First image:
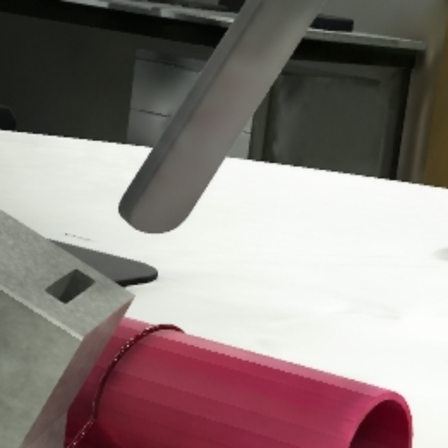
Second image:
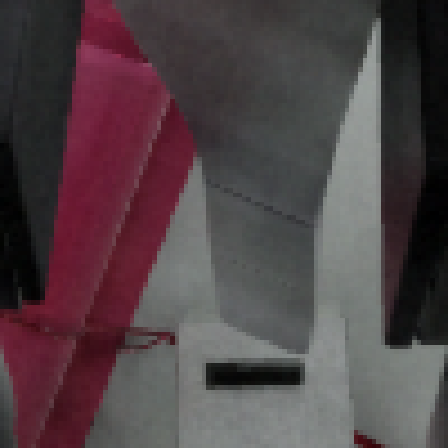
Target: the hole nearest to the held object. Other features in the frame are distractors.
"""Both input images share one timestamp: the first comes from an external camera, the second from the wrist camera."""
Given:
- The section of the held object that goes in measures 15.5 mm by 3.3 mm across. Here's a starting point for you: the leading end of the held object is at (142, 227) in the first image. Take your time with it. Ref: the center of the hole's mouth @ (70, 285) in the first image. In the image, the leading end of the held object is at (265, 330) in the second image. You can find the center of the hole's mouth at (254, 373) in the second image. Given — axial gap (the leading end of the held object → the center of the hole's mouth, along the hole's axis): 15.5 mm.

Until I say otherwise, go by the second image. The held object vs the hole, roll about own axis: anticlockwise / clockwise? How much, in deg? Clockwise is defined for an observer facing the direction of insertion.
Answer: clockwise, 25°

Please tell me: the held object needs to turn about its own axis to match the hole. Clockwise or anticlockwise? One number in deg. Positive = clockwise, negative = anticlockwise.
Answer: -25

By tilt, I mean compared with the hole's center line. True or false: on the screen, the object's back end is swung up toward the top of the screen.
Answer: True

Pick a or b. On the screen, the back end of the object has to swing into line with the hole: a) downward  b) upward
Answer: a

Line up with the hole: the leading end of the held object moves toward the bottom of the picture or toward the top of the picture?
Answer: down

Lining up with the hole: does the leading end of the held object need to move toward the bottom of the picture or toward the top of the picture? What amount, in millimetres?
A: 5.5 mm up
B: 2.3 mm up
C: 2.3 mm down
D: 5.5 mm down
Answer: D

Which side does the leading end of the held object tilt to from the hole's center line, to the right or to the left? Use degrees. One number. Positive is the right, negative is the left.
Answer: 1
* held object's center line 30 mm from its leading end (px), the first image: (244, 69)
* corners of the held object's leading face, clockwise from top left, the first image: (111, 217), (158, 224), (171, 236), (125, 230)
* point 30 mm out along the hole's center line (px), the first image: (161, 130)
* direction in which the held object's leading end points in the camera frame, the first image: [-0.56, 0.79, 0.24]
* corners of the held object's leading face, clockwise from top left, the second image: (233, 304), (306, 336), (298, 356), (225, 324)
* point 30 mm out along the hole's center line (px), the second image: (253, 360)
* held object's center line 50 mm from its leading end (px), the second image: (261, 282)
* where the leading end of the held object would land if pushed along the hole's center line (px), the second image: (265, 338)
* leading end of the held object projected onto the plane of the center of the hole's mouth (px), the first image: (95, 306)
